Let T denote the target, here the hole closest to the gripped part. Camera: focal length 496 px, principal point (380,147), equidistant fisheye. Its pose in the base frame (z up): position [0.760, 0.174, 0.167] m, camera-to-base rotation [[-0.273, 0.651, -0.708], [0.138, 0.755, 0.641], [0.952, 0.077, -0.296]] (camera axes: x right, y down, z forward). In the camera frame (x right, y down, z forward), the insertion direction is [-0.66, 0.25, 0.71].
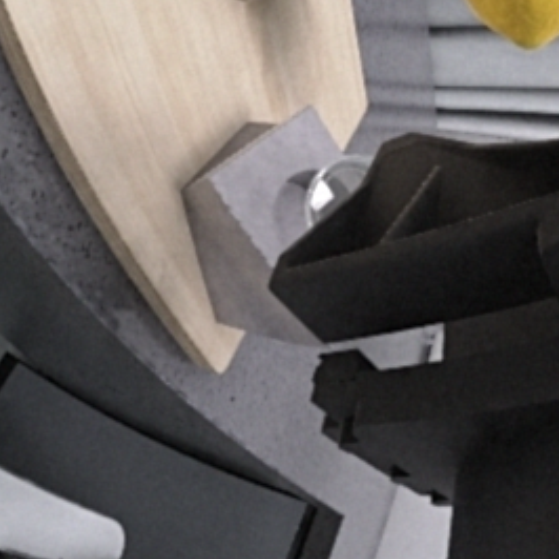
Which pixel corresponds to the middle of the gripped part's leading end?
(347,205)
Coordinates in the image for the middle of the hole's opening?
(319,220)
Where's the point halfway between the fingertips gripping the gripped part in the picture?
(433,194)
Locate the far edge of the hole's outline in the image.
(358,210)
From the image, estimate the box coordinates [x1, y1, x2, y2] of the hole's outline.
[273, 169, 360, 272]
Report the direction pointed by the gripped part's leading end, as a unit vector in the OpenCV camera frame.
[-0.61, -0.04, 0.79]
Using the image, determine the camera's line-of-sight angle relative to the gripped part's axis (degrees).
35.0 degrees
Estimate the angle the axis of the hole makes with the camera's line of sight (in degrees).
35.6 degrees
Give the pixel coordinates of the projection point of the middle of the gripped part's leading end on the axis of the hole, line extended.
(352,212)
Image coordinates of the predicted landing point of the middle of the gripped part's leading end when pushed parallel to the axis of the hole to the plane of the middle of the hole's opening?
(314,214)
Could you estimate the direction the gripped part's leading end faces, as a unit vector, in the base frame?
[-0.42, 0.39, -0.82]
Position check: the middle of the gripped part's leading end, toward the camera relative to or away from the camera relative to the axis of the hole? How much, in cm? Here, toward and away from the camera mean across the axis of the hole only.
toward, 0.15 cm
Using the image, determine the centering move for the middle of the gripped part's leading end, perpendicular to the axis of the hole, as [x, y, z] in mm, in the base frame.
[0.9, 2.9, 1.8]
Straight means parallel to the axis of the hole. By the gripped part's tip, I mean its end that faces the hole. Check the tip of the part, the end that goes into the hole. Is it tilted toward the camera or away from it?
Away from it
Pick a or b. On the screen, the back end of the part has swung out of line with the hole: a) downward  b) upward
a
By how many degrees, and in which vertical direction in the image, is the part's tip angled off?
16.1° up
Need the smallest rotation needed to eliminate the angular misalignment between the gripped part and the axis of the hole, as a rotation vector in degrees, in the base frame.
[8, -12, -10]
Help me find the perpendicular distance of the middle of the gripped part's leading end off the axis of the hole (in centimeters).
0.36 cm
